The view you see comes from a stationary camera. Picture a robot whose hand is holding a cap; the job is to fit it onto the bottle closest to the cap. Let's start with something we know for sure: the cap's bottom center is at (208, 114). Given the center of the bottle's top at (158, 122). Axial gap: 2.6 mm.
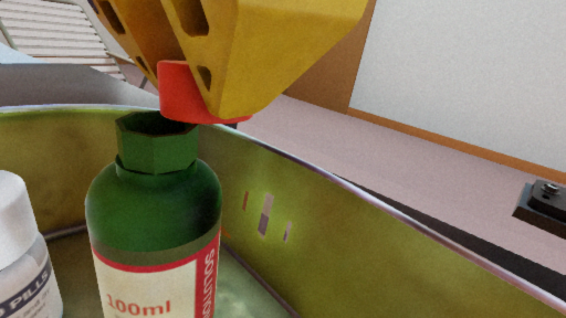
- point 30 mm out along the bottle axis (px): (153, 5)
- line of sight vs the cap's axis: 78.4°
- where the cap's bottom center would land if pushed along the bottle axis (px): (208, 122)
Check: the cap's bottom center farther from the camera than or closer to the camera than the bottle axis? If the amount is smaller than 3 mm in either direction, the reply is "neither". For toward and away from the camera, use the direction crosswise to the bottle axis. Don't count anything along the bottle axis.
neither
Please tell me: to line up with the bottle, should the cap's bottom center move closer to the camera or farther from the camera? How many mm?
2.1 mm closer
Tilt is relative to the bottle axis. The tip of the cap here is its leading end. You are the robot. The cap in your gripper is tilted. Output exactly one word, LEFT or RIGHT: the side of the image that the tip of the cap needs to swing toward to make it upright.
LEFT
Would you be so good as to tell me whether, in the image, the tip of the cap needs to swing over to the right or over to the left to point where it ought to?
It needs to swing 2.2° over to the left.
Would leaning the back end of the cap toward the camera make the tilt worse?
No
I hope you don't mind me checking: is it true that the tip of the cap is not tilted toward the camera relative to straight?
No
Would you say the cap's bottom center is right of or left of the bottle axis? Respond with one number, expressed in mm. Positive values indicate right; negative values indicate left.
+14.0
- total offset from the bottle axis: 14.2 mm
